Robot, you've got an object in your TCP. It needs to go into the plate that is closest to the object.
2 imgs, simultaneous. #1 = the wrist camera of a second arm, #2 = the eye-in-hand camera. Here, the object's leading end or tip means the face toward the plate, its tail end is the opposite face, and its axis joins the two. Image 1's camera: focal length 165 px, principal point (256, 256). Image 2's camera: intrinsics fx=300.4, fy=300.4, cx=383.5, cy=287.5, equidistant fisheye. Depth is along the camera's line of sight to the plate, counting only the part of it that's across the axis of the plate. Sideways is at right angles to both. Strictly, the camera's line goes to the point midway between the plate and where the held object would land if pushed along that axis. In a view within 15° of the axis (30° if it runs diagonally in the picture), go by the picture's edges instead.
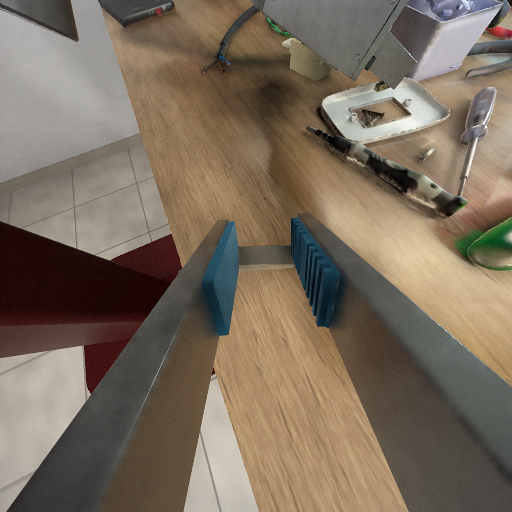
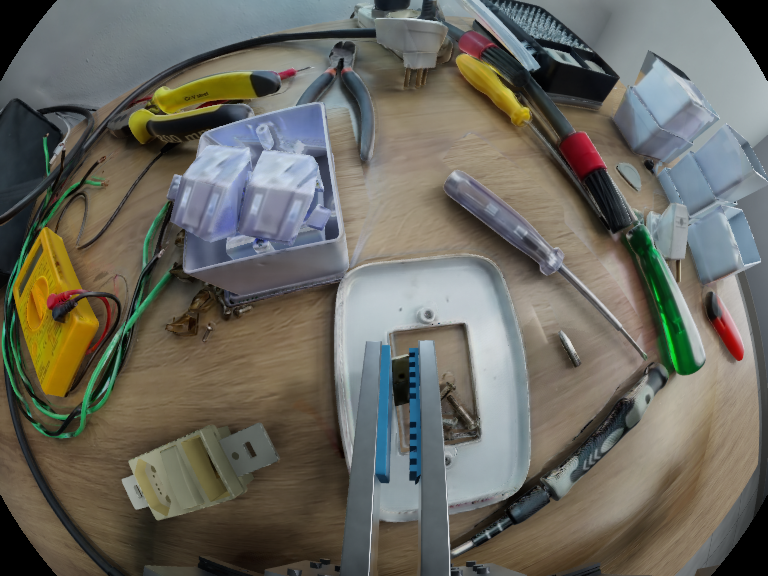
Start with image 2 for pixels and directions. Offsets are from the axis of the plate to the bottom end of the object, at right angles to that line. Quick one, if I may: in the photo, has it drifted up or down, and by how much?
Up, 4.7 mm

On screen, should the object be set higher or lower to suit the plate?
lower

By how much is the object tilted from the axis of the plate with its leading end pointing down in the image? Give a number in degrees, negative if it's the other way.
-9

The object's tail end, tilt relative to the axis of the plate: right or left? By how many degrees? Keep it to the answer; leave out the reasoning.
1 degree left
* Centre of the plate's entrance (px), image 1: (382, 107)
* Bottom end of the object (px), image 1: (384, 87)
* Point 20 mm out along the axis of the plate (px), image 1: (394, 84)
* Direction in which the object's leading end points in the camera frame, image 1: [0.22, 0.33, 0.92]
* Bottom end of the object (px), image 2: (400, 378)
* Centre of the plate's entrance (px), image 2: (438, 387)
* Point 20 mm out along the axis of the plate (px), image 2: (448, 389)
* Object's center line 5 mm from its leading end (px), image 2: (401, 380)
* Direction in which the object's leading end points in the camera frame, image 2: [-0.01, 0.14, 0.99]
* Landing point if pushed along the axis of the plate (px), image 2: (399, 378)
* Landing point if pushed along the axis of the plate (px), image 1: (379, 97)
